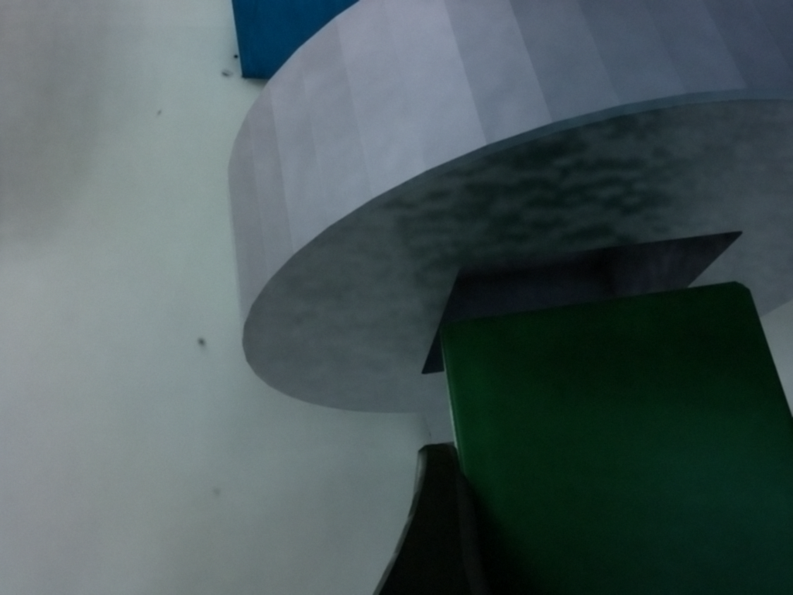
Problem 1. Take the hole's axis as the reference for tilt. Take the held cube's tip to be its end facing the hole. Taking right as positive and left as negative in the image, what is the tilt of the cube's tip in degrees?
5°

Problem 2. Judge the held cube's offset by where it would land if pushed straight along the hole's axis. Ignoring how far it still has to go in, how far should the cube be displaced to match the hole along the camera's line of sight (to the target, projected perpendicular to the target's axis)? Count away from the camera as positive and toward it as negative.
+4.9 mm

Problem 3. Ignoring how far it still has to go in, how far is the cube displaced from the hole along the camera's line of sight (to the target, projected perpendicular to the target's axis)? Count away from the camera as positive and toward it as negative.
-4.9 mm
